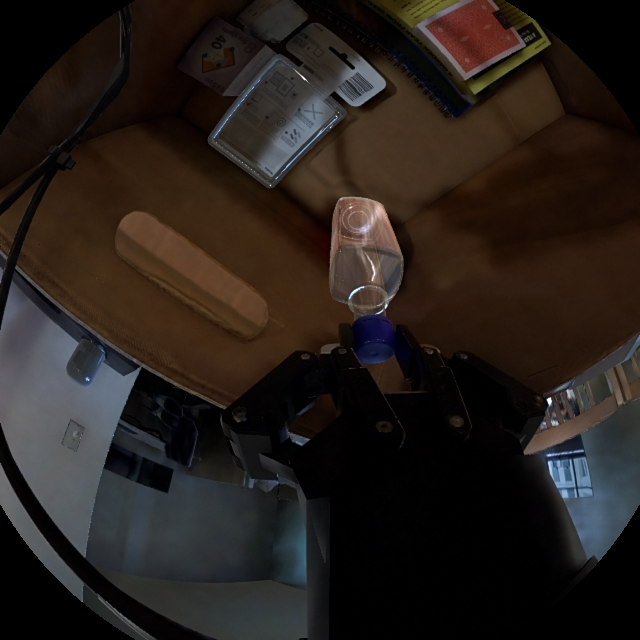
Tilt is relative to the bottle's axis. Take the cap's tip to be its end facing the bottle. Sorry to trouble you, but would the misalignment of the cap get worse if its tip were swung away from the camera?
No
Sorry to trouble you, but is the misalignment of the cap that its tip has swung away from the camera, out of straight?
No
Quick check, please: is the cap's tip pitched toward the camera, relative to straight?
Yes
